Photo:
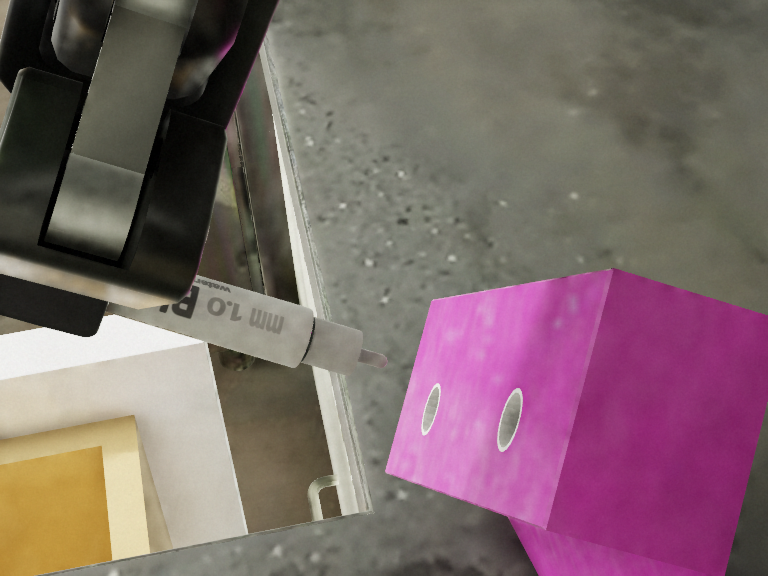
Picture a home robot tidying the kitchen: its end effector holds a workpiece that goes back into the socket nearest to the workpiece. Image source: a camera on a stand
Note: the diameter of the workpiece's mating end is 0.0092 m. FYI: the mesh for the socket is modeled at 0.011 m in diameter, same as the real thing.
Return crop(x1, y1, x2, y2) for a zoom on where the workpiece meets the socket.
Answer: crop(170, 146, 600, 576)
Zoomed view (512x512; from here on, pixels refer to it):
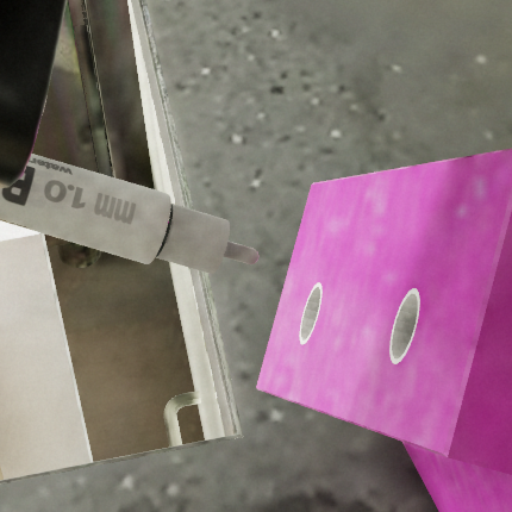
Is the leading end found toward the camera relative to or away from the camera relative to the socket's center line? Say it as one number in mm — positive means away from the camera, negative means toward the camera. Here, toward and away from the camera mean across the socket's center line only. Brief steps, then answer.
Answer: Leading end at [258, 258], socket at [404, 326]
Gap along the axis ≈ 24.8 mm
Pushed straight in, it lands at [397, 298]
Its miss has a component of 14.6 px away from the camera
Scale that way ≈ 1.69 px/mm
Offset = 14.6 / 1.69 = 8.6 mm
Answer: 8.6
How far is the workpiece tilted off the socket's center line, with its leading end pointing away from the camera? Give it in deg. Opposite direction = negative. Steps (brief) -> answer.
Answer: If it were straight, the workpiece would be seen about 79° from end-on
It's seen about 74° from end-on
Its rear end leans 79 - 74 = 5° toward the camera, so its leading end points away from the camera
Answer: 5
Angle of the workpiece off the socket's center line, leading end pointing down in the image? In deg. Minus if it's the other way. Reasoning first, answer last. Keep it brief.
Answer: Leading end at [258, 258]
30 mm back along its center line: [87, 207]
If it were straight, that would be at [84, 208]
The difference has a component of 1.7 px up in the image
At about 6.17 px/mm, that's 1.7 / 6.17 = 0.3 mm
Its rear end leans asin(0.3 / 30) = 1° that way, so its leading end points down in the image
Answer: 1
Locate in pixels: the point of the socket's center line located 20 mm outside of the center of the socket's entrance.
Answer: [289, 293]
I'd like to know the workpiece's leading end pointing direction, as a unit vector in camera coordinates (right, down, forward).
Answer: [0.92, 0.29, 0.26]
